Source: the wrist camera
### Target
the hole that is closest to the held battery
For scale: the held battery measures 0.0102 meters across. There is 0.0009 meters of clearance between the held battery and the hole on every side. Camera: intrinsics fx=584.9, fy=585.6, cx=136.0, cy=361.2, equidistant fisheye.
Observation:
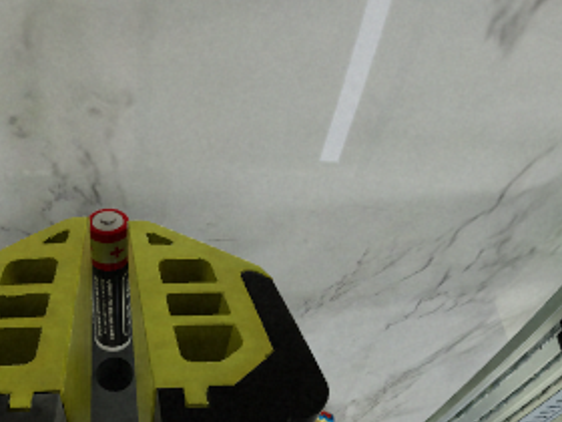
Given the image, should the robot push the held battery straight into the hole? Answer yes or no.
No. Tilt the held battery's tail end 10 degrees towards the camera, pivoting on its leading end. Move the held battery 1.9 mm towards the camera. Then push it straight in.
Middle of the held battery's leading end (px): (113,339)
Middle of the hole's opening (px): (114,374)
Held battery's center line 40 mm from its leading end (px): (108,232)
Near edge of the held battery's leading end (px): (114,353)
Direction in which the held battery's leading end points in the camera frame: [0.00, 0.60, 0.80]
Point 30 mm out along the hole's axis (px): (110,325)
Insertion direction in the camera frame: [0.00, 0.45, 0.89]
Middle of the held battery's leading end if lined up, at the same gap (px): (112,345)
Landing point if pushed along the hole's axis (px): (115,368)
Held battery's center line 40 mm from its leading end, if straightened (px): (107,254)
